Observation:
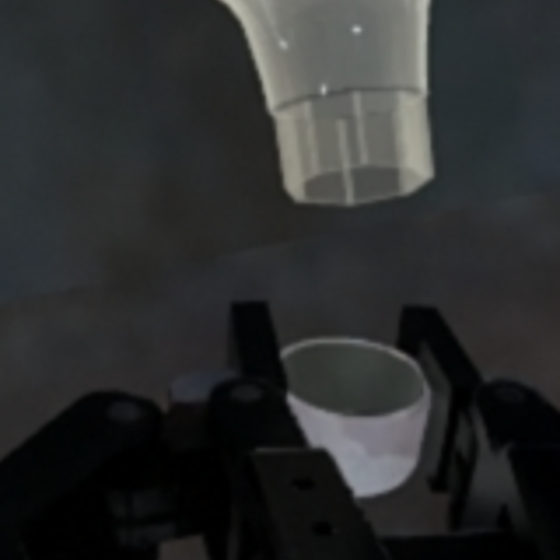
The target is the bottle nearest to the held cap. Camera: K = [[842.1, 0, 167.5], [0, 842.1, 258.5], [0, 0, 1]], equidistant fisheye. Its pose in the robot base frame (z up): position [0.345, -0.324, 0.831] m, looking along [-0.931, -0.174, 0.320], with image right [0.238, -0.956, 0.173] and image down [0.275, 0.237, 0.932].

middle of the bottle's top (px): (358, 182)
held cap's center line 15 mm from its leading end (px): (340, 444)
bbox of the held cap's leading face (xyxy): [268, 338, 432, 421]
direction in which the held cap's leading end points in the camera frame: [0.03, -0.93, -0.38]
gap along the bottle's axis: 36 mm
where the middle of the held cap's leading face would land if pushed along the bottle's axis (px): (330, 185)
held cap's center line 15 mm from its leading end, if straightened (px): (356, 445)
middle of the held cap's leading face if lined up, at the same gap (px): (376, 373)

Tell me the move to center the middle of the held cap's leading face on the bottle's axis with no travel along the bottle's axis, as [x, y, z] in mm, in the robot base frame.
[1.9, -4.4, 0.0]

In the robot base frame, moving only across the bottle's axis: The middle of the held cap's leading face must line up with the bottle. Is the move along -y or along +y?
-y

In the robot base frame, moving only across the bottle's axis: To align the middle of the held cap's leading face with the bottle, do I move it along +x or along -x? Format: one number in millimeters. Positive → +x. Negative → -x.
2

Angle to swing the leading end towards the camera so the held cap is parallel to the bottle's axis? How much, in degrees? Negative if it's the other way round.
-1.3

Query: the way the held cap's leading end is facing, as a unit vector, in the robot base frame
[0.10, -0.18, -0.98]
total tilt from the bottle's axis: 11.9°
